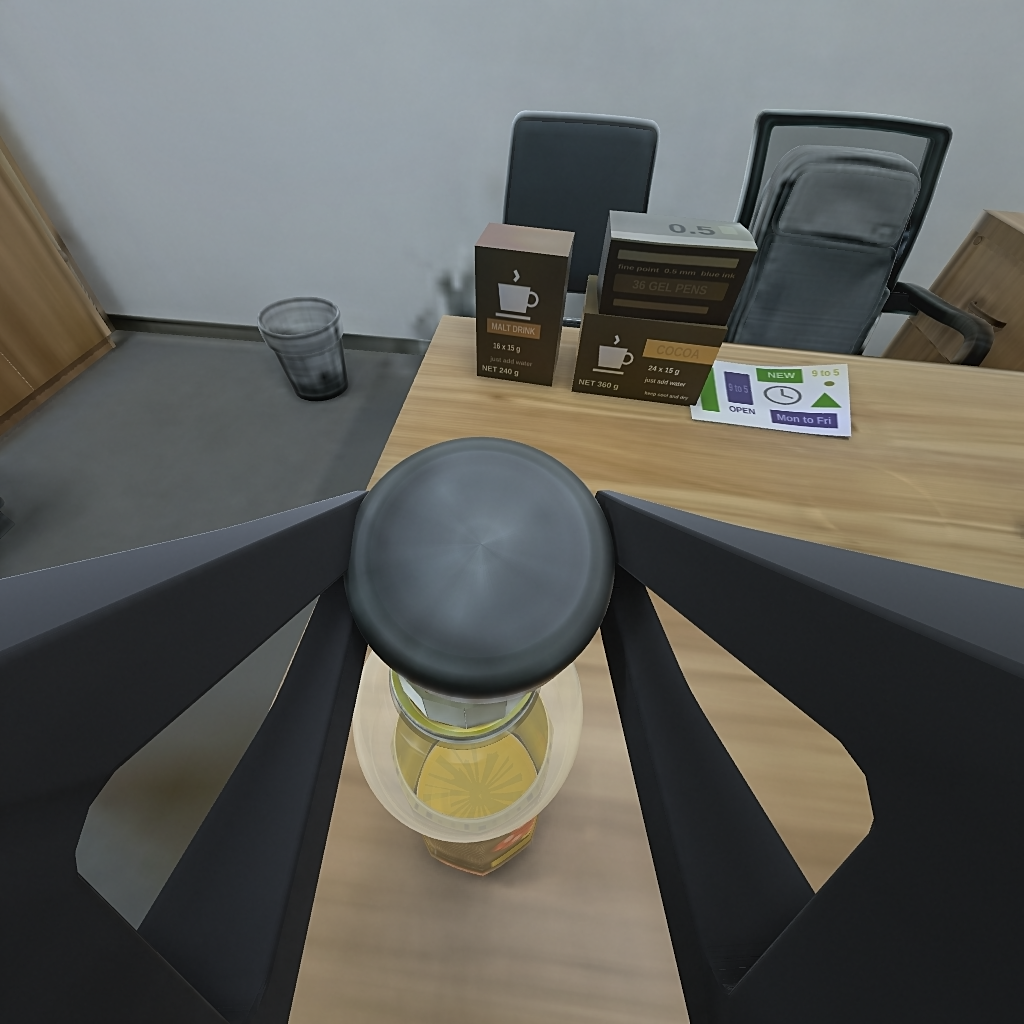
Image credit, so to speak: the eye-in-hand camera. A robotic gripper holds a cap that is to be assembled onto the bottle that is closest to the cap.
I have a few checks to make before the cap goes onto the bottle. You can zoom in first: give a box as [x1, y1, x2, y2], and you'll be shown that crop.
[260, 380, 770, 890]
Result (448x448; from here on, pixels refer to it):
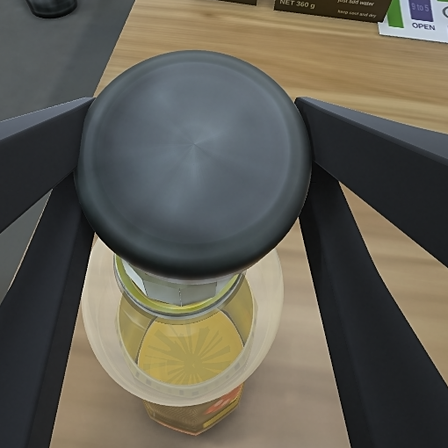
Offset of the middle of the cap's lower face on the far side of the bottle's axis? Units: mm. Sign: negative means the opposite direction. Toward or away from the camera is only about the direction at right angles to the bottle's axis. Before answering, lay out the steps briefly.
Lower end at (195, 175), bottle at (182, 219)
Gap along the axis ≈ 28.8 mm
Pushed straight on, it lands at (196, 233)
Its miss has a component of 15.3 px closer to the camera
Scale that way ≈ 3.55 px/mm
Offset = 15.3 / 3.55 = 4.3 mm
=> -4.3
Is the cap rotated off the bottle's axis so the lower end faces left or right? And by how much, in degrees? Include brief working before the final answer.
Lower end at (195, 175)
10 mm back along its center line: (194, 159)
If it were straight, that would be at (195, 146)
The difference has a component of 1.0 px left
At about 5.38 px/mm, that's 1.0 / 5.38 = 0.2 mm
Its tail end leans asin(0.2 / 10) = 1° that way, so its lower end points right
=> 1° right
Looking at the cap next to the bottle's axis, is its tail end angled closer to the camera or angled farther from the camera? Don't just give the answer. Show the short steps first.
If it were straight, the cap would be seen about 32° from end-on
It's seen about 16° from end-on
Its tail end leans 32 - 16 = 16° closer to the camera, so its lower end points farther from the camera
=> closer
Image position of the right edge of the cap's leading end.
(294, 169)
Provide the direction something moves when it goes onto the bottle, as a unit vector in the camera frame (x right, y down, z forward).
[-0.04, 0.65, 0.76]
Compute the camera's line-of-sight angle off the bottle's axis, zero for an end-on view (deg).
26
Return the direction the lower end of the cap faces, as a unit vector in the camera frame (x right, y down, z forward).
[-0.05, 0.42, 0.91]
